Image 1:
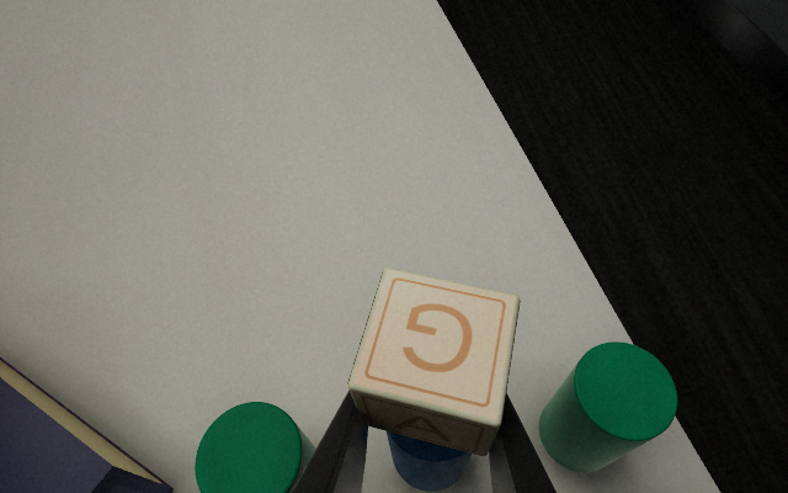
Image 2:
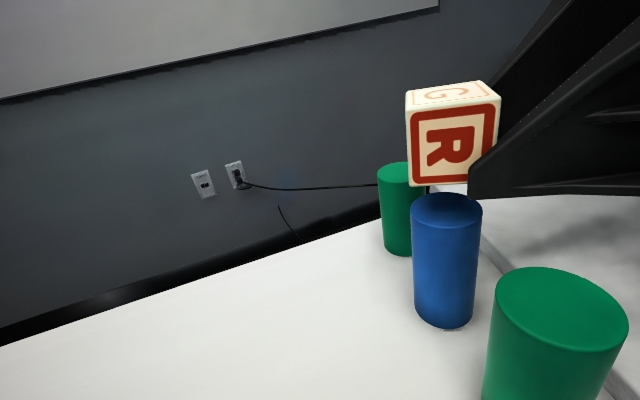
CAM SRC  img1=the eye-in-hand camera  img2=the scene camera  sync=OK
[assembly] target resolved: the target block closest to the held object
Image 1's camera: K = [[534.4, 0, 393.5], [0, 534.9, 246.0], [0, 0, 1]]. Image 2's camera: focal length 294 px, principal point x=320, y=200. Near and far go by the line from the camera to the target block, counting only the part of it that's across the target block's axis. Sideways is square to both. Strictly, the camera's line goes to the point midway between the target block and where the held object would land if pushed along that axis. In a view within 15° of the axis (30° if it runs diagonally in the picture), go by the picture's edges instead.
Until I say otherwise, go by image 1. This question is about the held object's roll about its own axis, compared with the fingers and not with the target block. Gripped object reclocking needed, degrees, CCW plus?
+12°
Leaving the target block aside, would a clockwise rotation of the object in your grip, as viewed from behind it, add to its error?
Yes
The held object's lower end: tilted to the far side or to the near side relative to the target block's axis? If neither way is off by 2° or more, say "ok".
ok
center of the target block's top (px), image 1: x=433, y=405
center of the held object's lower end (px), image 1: x=435, y=384
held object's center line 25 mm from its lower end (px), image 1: x=440, y=346
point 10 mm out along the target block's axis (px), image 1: x=434, y=395
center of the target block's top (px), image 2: x=444, y=207
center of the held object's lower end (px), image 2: x=445, y=168
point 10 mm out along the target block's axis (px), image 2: x=445, y=186
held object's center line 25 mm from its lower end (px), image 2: x=445, y=104
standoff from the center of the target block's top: 18.2 mm
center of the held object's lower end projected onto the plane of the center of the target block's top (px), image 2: x=444, y=207
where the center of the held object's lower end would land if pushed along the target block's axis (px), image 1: x=433, y=404
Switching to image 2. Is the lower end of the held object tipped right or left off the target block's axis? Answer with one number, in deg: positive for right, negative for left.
+1
